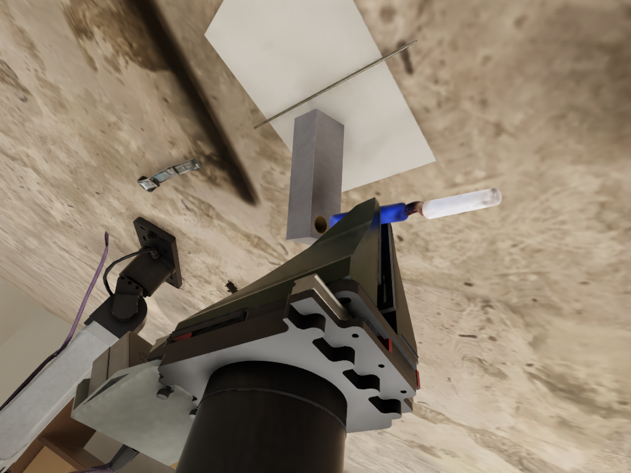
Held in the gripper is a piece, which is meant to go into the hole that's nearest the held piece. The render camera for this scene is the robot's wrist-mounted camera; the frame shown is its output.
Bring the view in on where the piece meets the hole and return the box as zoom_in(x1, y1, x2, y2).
zoom_in(260, 200, 360, 300)
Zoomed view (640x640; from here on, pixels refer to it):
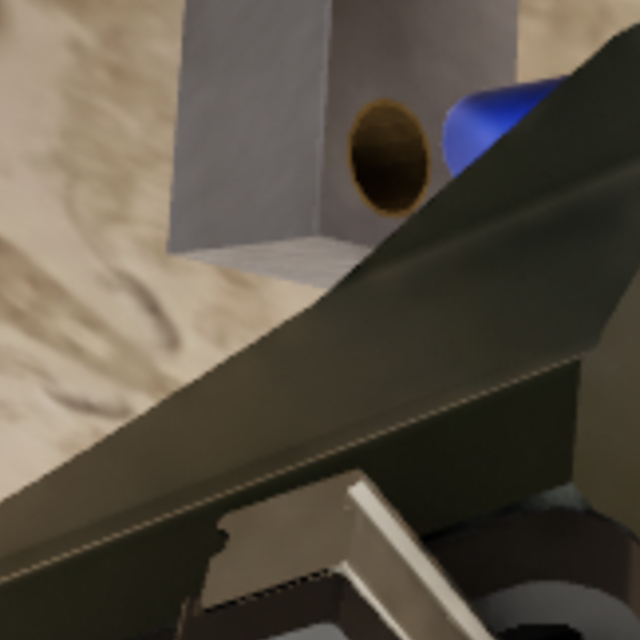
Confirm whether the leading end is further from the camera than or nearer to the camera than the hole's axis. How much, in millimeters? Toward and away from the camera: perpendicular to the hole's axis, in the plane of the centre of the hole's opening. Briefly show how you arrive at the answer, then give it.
Leading end at (462, 147), hole at (390, 158)
Gap along the axis ≈ 12.0 mm
Pushed straight in, it lands at (371, 160)
Its miss has a component of 18.5 px nearer to the camera
Scale that way ≈ 6.73 px/mm
Offset = 18.5 / 6.73 = 2.7 mm
So: nearer, 2.7 mm
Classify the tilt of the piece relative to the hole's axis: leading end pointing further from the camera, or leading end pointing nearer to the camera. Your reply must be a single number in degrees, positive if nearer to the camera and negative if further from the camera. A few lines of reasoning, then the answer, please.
Leading end at (462, 147)
10 mm back along its center line: (542, 132)
If it were straight, that would be at (543, 135)
The difference has a component of 0.1 px nearer to the camera
At about 6.68 px/mm, that's 0.1 / 6.68 = 0.0 mm
Its back end leans asin(0.0 / 10) = 0° that way
So: 0
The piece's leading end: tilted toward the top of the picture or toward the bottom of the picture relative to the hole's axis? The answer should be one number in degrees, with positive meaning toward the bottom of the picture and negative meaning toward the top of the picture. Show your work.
Leading end at (462, 147)
10 mm back along its center line: (542, 132)
If it were straight, that would be at (543, 135)
The difference has a component of 2.5 px toward the top of the picture
At about 10.73 px/mm, that's 2.5 / 10.73 = 0.2 mm
Its back end leans asin(0.2 / 10) = 1° that way, so its leading end points toward the bottom of the picture
So: 1
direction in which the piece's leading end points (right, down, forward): [-0.72, 0.11, 0.69]
